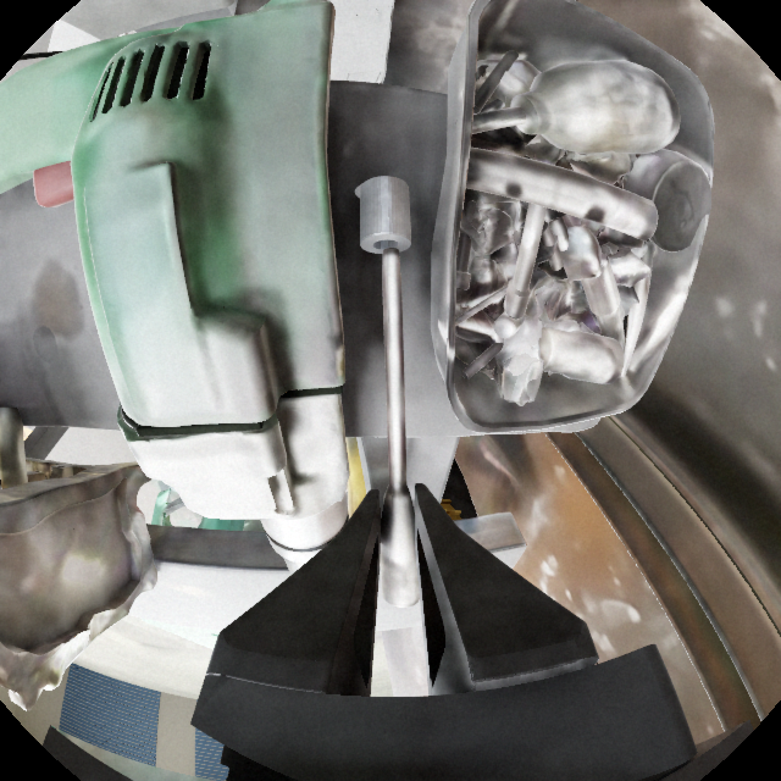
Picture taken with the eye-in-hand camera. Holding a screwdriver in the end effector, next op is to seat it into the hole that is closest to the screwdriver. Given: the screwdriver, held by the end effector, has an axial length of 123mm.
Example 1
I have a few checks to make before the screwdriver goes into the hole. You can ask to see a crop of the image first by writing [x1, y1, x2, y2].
[350, 190, 480, 320]
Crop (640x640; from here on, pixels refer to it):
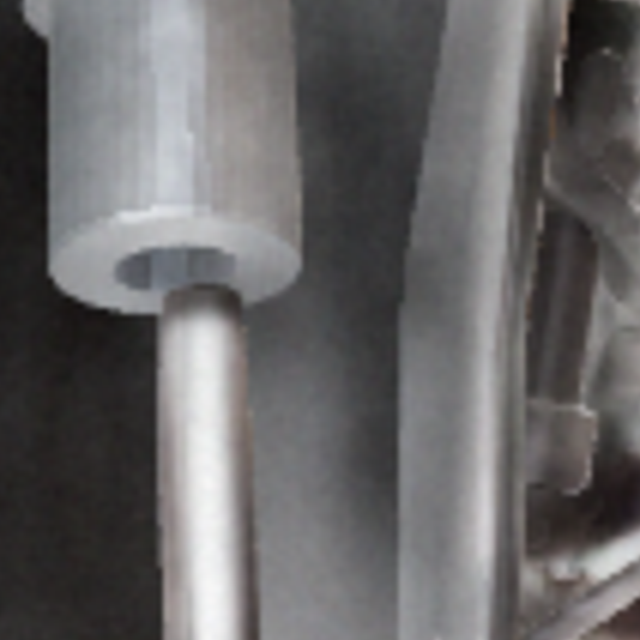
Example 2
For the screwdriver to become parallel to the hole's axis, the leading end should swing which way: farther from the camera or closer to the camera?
farther
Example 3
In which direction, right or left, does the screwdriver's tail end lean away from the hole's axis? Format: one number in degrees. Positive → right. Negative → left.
0
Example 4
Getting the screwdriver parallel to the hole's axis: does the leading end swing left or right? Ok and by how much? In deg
0°
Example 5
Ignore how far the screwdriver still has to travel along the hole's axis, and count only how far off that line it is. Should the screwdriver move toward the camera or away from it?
toward
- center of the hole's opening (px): (175, 269)
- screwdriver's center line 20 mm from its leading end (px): (210, 609)
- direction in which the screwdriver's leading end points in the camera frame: [-0.03, -0.99, -0.15]
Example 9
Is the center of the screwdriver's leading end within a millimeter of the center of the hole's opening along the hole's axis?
yes
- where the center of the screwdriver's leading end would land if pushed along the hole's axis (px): (200, 280)
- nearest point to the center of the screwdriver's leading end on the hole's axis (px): (175, 278)
